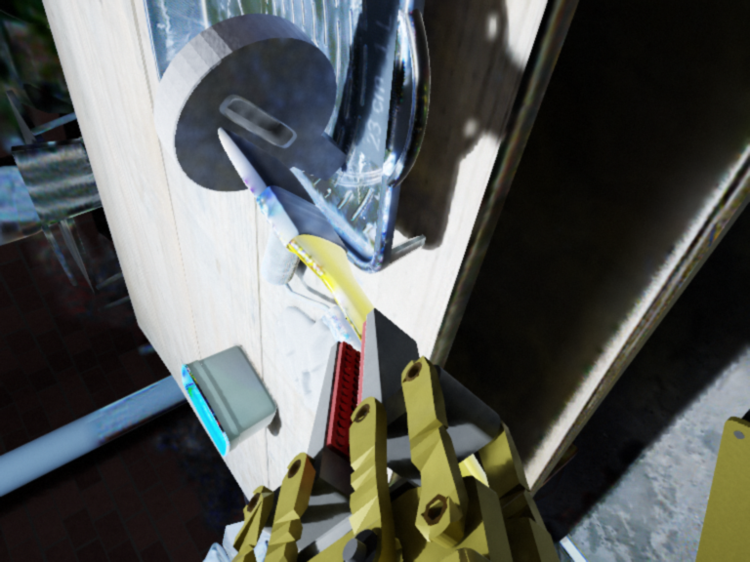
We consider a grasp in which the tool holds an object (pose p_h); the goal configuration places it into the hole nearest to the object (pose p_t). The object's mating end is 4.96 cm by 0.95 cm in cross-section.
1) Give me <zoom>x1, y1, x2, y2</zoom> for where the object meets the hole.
<zoom>130, 30, 480, 380</zoom>
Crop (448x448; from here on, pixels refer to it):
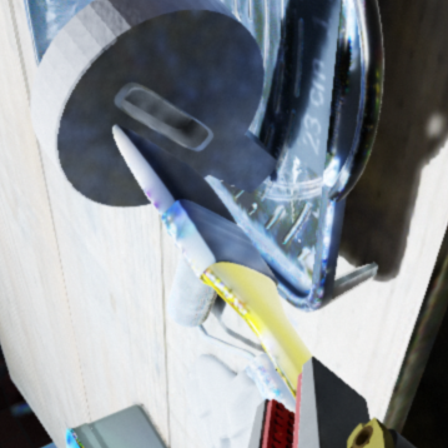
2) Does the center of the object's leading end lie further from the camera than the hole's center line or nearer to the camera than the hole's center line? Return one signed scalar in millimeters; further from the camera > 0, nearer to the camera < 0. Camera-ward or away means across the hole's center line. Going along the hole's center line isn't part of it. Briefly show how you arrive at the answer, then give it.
Leading end at (155, 150), hole at (168, 119)
Gap along the axis ≈ 14.8 mm
Pushed straight in, it lands at (136, 125)
Its miss has a component of 15.1 px nearer to the camera
Scale that way ≈ 1.75 px/mm
Offset = 15.1 / 1.75 = 8.6 mm
Answer: -8.6
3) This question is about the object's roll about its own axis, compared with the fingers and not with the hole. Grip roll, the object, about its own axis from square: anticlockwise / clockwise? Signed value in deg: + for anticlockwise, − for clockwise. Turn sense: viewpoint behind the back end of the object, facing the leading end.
-7
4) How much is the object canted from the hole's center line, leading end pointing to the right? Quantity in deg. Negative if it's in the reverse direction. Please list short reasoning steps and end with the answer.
Leading end at (155, 150)
50 mm back along its center line: (218, 245)
If it were straight, that would be at (225, 240)
The difference has a component of 8.9 px to the left
At about 2.79 px/mm, that's 8.9 / 2.79 = 3.2 mm
Its back end leans asin(3.2 / 50) = 4° that way, so its leading end points to the right
Answer: 4
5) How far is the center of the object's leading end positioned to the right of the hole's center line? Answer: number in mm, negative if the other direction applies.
-11.4
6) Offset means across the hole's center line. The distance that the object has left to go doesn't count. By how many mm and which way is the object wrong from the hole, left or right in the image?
11.4 mm left
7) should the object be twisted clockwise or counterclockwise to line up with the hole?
counterclockwise
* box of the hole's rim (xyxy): [121, 87, 208, 147]
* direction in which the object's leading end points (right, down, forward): [-0.53, -0.77, 0.35]
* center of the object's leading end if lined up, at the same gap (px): (187, 143)
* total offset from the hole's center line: 14.3 mm
